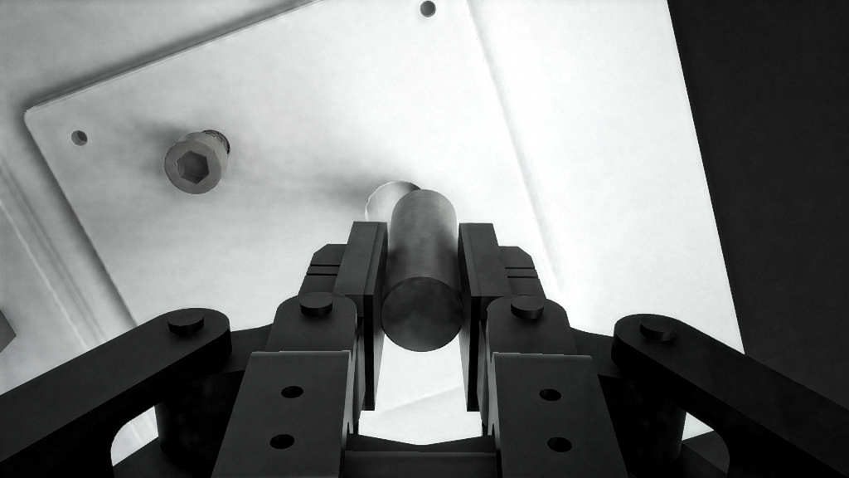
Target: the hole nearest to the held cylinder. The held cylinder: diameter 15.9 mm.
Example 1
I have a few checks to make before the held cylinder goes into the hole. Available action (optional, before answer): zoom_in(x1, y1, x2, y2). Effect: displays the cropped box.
zoom_in(310, 110, 560, 360)
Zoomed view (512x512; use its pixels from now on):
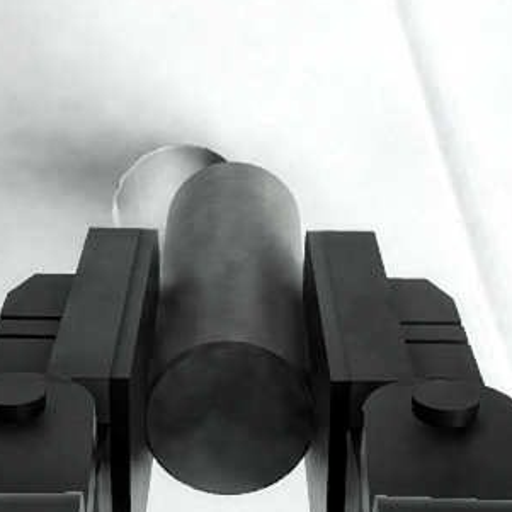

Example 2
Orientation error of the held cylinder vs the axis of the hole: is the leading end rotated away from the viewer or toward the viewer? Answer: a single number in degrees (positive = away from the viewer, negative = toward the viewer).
-2

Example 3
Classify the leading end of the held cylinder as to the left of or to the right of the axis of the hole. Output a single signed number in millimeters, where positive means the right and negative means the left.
6.2

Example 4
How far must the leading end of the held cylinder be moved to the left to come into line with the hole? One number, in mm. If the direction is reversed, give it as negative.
6.2

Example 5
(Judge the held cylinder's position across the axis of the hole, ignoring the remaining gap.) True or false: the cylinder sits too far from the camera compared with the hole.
False

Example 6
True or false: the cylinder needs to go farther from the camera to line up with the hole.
True

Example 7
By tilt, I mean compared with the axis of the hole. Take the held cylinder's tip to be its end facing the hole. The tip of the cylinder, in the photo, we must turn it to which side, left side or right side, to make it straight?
left

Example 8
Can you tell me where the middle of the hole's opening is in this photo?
(182, 211)

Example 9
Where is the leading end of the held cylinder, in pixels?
(233, 223)

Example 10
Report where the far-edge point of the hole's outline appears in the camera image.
(188, 274)

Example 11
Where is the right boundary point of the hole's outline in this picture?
(250, 204)

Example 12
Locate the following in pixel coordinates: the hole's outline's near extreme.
(175, 145)

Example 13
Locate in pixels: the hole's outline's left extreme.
(113, 217)

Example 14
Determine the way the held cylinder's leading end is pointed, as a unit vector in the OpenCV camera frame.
[0.01, -0.39, 0.92]

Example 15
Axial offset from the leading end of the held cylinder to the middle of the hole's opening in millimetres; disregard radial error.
10.4 mm

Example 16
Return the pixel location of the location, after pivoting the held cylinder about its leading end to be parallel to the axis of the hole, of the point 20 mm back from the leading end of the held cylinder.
(242, 285)

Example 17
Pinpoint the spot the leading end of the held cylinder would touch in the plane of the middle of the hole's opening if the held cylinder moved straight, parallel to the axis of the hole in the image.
(229, 195)

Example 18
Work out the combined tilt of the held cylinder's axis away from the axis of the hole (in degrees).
4
